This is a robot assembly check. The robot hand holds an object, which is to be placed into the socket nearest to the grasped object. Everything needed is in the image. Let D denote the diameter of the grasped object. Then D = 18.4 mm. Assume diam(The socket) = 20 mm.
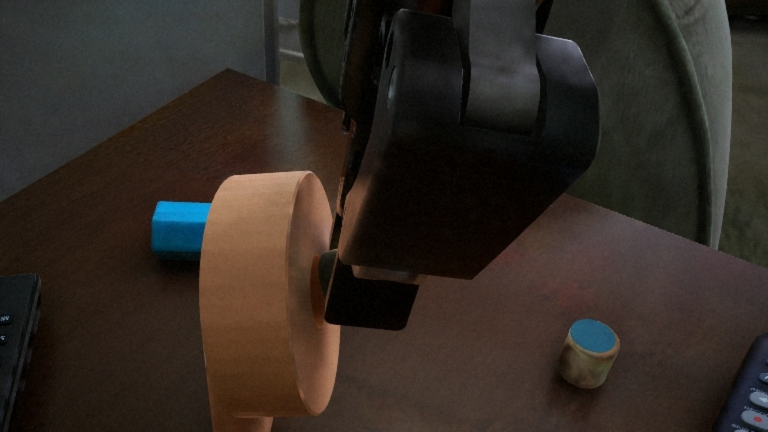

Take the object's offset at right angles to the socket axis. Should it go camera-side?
Yes.

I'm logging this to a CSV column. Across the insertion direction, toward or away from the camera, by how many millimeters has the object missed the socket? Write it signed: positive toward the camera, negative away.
-3

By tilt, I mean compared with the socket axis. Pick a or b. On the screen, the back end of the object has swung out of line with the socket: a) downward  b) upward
b

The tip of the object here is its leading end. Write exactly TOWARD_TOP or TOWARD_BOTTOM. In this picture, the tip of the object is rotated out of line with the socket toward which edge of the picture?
TOWARD_BOTTOM

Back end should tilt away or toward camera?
away

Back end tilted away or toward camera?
toward
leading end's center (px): (328,285)
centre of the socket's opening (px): (318,290)
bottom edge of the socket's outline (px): (319,328)
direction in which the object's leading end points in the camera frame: [-0.96, 0.23, 0.17]
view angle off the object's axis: 74.4 degrees
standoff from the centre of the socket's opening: 2 mm
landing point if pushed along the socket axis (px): (320,285)
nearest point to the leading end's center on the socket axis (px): (326,290)
